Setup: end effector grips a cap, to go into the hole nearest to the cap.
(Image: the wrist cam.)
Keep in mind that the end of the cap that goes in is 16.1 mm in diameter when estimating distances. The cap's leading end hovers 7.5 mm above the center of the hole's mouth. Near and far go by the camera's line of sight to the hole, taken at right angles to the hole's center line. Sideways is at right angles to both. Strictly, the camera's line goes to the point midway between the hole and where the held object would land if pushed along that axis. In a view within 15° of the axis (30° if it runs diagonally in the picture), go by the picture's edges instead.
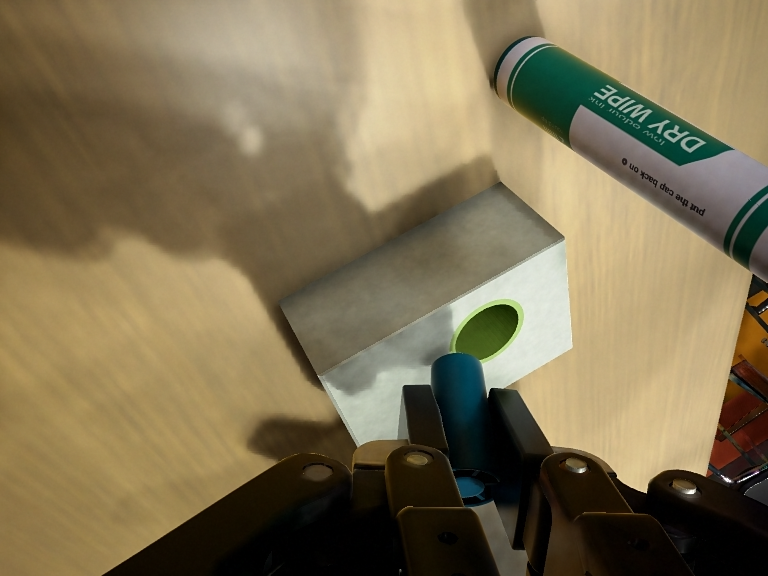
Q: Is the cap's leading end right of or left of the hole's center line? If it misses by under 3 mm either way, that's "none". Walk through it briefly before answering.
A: Leading end at [456, 368], hole at [487, 333]
Gap along the axis ≈ 7.5 mm
Pushed straight in, it lands at [442, 350]
Its miss has a component of 45.0 px left
Scale that way ≈ 3.59 px/mm
Offset = 45.0 / 3.59 = 12.5 mm
Answer: Left

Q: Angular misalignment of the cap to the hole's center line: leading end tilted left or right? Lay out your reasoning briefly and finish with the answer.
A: Leading end at [456, 368]
30 mm back along its center line: [463, 468]
If it were straight, that would be at [520, 453]
The difference has a component of 53.9 px left
At about 4.22 px/mm, that's 53.9 / 4.22 = 12.8 mm
Its tail end leans asin(12.8 / 30) = 25° that way, so its leading end points right
Answer: Right
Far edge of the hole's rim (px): [499, 350]
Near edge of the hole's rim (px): [474, 315]
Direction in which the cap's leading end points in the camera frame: [0.03, -0.70, 0.72]
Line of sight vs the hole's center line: 55 degrees
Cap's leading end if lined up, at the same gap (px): [502, 351]
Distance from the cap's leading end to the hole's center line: 14.4 mm
